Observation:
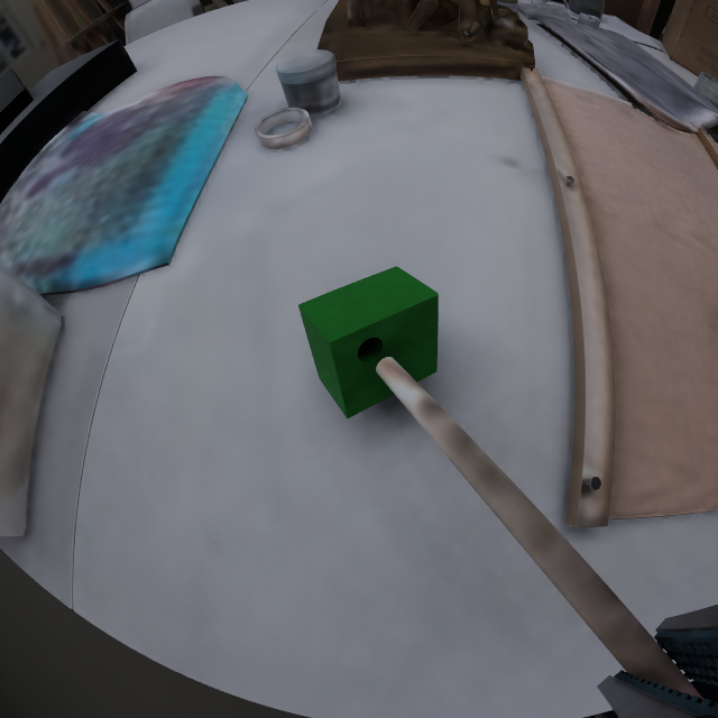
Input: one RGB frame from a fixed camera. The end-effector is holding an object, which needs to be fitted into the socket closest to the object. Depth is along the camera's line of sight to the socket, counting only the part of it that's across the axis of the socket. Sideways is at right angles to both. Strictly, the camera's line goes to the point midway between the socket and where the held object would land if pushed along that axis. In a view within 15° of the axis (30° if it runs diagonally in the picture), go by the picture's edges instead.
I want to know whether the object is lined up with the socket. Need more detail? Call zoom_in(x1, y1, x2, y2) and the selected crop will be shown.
zoom_in(320, 310, 450, 440)
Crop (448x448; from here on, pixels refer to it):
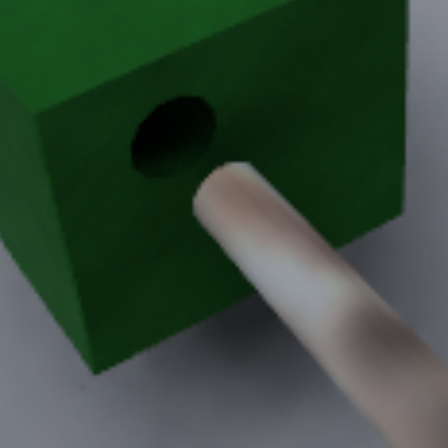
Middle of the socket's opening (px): (174, 138)
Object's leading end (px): (225, 192)
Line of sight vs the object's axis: 51.3 deg
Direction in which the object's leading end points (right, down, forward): [-0.48, -0.56, 0.67]
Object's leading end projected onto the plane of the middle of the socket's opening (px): (199, 165)
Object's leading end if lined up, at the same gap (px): (200, 166)
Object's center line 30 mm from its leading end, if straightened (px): (387, 364)
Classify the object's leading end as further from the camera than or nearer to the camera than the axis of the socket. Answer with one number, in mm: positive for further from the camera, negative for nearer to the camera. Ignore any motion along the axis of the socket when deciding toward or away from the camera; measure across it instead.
6
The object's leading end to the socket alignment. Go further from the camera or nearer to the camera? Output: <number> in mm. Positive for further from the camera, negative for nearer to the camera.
-6
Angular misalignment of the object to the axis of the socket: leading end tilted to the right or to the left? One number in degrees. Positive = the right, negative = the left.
0.8
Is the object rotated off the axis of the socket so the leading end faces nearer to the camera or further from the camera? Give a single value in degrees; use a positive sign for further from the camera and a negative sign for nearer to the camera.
-0.9
